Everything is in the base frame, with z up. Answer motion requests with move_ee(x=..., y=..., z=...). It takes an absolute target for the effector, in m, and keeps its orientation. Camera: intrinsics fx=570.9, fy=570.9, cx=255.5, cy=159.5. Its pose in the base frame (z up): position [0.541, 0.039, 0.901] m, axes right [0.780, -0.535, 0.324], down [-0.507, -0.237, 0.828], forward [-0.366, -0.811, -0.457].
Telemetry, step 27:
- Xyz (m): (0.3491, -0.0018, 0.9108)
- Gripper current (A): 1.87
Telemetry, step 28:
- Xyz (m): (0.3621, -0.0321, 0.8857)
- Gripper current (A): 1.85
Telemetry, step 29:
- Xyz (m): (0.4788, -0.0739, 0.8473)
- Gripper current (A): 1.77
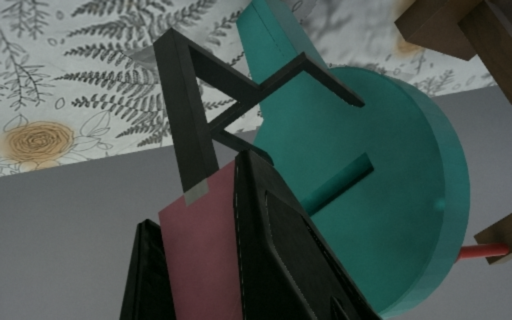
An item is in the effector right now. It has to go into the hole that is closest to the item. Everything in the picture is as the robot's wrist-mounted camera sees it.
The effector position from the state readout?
(0.4788, -0.0739, 0.8473)
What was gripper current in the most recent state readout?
1.77 A
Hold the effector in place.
move_ee(x=0.4788, y=-0.0739, z=0.8473)
